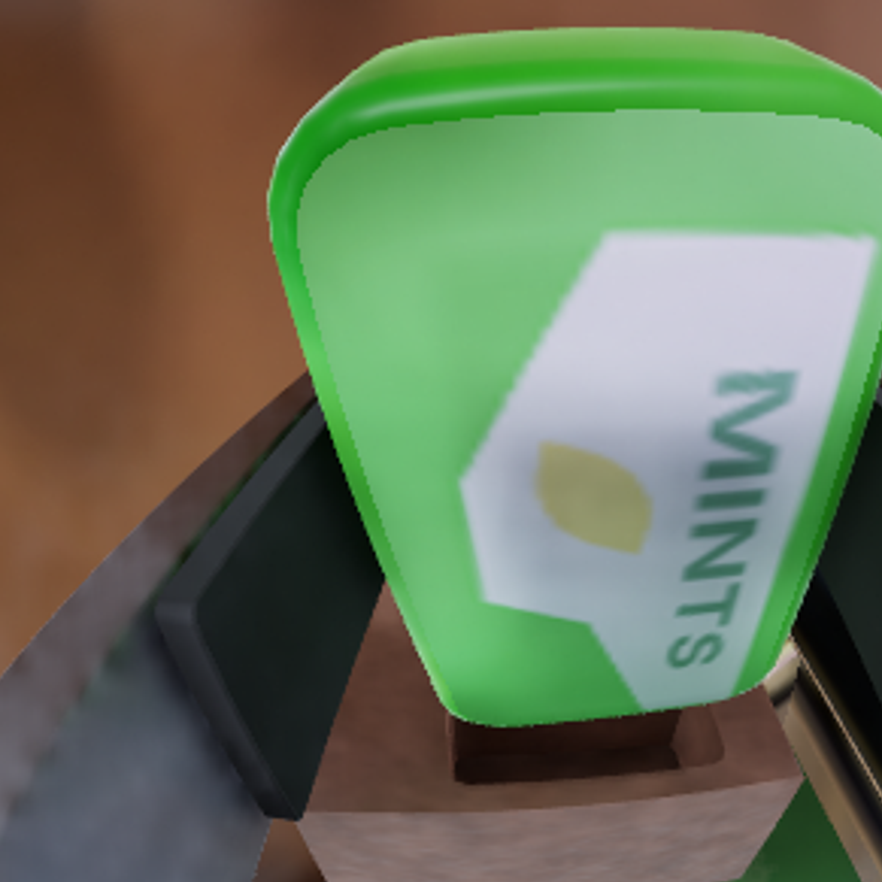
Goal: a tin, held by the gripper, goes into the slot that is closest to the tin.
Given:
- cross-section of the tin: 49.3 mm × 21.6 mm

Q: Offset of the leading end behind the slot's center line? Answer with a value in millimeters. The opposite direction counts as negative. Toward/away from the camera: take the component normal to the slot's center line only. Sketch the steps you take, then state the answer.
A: Leading end at [603, 663], slot at [584, 725]
Gap along the axis ≈ 23.6 mm
Pushed straight in, it lands at [589, 745]
Its miss has a component of 19.4 px toward the viewer
Scale that way ≈ 4.24 px/mm
Offset = 19.4 / 4.24 = 4.6 mm
So: -4.6

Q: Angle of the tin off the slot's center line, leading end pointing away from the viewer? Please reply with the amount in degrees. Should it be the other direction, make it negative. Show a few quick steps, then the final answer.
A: If it were straight, the tin would be seen about 42° from end-on
It's seen about 29° from end-on
Its tail end leans 42 - 29 = 13° toward the viewer, so its leading end points away from the viewer
So: +13

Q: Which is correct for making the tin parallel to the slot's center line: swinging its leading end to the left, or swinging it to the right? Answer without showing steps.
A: Left

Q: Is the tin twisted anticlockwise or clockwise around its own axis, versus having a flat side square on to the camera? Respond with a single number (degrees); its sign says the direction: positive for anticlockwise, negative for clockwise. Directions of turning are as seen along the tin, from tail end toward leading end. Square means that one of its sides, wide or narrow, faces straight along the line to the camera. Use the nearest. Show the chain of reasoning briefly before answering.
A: Across its leading end, its midline runs from [482, 674] to [721, 648]
Square to the camera, that would run from [483, 662] to [724, 660]
So it's rolled about 7° anticlockwise
So: +7

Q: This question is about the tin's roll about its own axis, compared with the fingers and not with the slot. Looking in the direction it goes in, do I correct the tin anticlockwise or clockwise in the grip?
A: clockwise

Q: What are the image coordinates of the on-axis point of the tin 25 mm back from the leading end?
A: [602, 570]

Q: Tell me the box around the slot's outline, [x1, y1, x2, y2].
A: [445, 669, 730, 785]

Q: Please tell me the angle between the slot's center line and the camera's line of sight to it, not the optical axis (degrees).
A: 37 deg

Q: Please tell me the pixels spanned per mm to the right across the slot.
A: 5.3

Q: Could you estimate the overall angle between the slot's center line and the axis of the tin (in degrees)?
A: 15 deg
